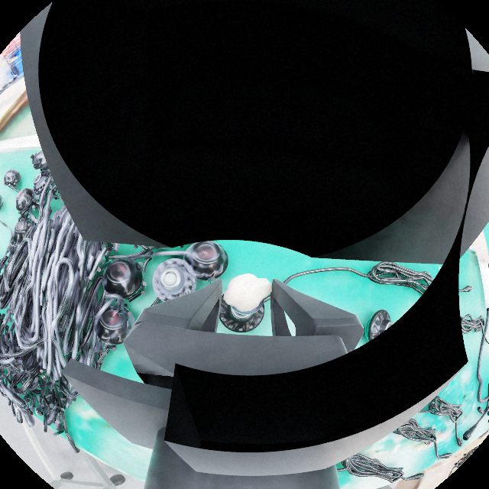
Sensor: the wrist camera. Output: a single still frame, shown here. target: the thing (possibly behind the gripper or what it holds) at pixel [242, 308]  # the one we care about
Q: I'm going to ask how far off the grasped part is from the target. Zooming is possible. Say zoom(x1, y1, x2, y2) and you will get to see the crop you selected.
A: zoom(190, 250, 290, 350)
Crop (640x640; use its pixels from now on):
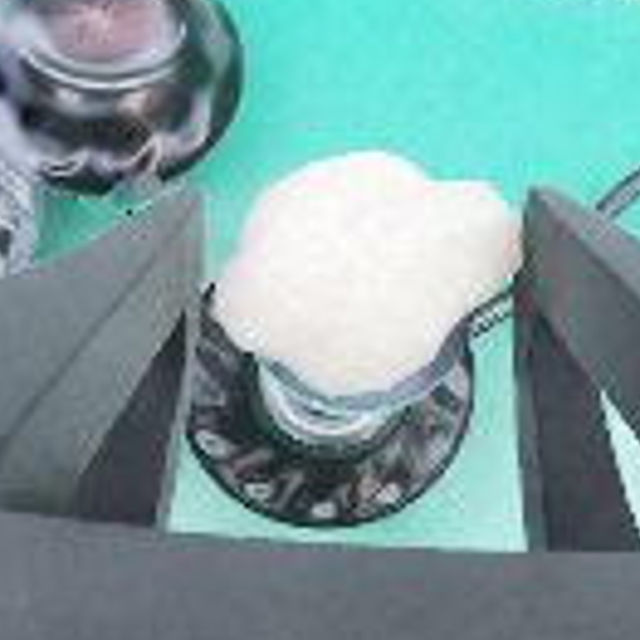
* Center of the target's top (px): [331, 376]
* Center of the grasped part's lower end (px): [357, 301]
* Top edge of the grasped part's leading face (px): [356, 189]
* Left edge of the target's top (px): [256, 375]
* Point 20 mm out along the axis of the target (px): [341, 365]
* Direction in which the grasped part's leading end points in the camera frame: [-0.02, 0.41, 0.91]
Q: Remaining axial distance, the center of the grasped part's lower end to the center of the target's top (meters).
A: Unclear when looking along the axis: probably 0.023 to 0.041 m. A side view would settle it.
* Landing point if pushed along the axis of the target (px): [340, 325]
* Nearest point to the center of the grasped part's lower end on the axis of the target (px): [346, 361]
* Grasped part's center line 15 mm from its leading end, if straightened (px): [369, 284]
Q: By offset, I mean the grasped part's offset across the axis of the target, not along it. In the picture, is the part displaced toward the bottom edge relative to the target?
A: No
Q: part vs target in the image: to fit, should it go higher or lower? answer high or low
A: low
